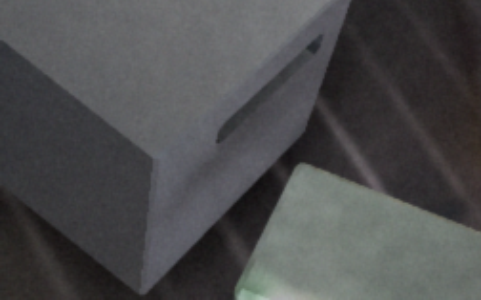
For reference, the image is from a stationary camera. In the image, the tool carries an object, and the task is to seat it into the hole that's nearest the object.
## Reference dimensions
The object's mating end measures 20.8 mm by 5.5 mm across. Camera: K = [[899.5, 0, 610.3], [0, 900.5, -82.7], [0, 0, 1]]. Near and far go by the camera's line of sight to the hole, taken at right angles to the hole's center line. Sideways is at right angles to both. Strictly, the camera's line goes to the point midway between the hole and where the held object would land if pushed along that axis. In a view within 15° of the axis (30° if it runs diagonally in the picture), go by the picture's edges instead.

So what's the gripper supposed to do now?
Swing the object's tail end 15° toward the bottom of the picture, pivoting on its leading end. Shift the object 15.4 mm toward the top of the picture and 1.7 mm further from the camera. Then guide it straight in.
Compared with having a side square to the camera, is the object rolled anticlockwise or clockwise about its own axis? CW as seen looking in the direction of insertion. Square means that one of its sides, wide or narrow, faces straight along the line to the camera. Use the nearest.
clockwise
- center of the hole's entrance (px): [272, 86]
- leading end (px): [263, 226]
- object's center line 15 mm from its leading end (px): [364, 265]
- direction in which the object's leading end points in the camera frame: [-0.93, -0.38, -0.04]
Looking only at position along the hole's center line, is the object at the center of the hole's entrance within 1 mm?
no
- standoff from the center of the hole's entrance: 12.6 mm
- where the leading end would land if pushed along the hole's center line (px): [192, 171]
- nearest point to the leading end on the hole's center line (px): [339, 137]
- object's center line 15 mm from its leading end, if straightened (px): [348, 293]
